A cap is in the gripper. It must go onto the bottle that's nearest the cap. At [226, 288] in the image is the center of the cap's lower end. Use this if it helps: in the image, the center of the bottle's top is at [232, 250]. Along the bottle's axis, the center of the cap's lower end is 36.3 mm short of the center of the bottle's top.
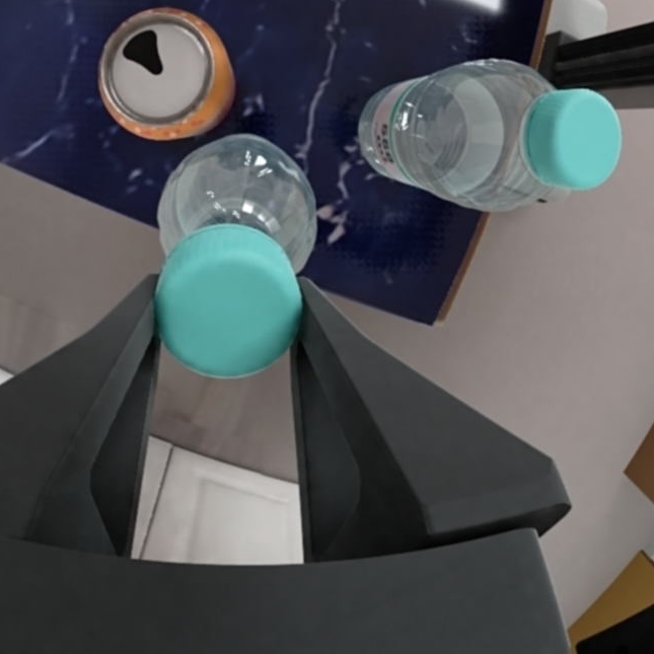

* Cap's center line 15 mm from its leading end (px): [228, 316]
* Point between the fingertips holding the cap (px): [227, 296]
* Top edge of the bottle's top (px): [232, 197]
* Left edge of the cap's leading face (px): [159, 288]
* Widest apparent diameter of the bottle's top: 107 px
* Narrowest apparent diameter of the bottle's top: 101 px
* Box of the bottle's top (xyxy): [179, 198, 285, 300]
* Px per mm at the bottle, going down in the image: 3.2
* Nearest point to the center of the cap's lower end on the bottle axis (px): [226, 288]
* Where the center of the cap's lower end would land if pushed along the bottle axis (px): [233, 250]
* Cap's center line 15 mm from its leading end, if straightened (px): [223, 311]
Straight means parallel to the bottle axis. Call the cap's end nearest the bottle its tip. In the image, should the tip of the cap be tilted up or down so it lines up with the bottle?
down
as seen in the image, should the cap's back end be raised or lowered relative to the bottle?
it should be raised.
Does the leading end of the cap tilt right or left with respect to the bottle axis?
Left
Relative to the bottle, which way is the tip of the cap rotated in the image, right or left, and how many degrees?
Left, 4 degrees
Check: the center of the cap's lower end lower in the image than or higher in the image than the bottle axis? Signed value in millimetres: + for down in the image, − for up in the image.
0.0
